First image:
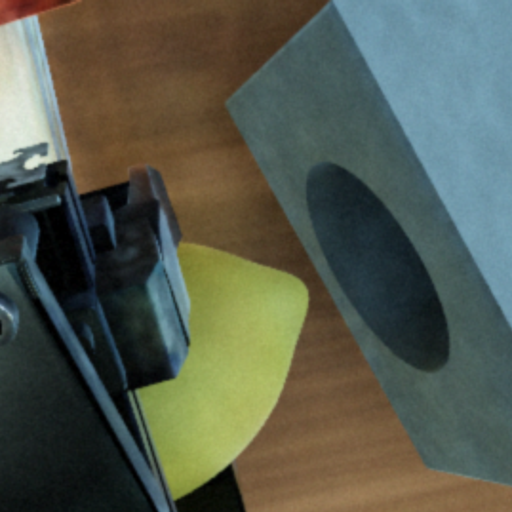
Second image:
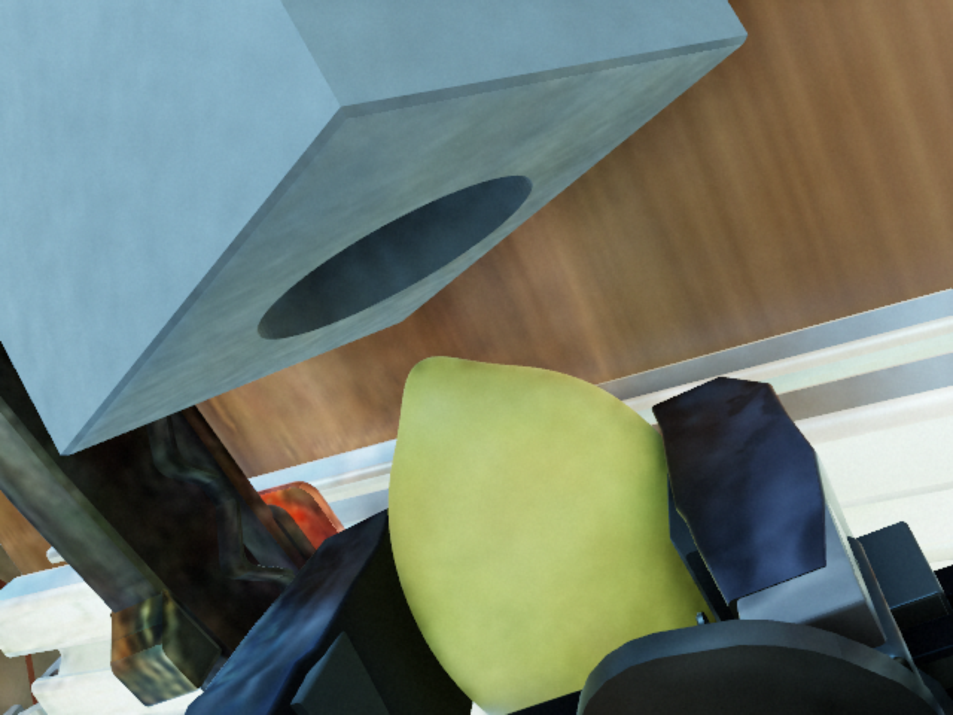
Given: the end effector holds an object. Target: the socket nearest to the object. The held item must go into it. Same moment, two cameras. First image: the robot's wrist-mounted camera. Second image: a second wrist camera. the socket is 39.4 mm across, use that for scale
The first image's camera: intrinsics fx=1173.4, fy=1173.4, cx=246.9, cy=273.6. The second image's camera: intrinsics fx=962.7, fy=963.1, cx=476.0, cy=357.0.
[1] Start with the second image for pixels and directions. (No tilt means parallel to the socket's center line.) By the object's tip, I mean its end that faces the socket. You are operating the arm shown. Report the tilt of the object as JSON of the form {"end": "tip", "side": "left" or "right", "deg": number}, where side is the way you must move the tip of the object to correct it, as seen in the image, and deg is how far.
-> {"end": "tip", "side": "right", "deg": 7}

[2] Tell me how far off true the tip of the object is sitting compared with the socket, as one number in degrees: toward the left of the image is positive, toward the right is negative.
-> 7°

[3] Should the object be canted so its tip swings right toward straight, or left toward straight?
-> Right

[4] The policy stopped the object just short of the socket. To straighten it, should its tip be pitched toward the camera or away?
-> Its tip should be pitched away from the camera.

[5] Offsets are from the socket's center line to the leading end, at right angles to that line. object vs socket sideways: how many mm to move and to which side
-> 4.1 mm, right

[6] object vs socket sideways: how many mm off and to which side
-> 4.1 mm, left

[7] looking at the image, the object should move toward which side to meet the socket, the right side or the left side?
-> the right side

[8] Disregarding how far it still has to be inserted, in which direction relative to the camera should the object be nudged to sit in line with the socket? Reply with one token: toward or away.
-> toward

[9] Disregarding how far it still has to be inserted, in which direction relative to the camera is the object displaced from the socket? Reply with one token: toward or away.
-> away

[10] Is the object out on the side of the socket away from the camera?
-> Yes
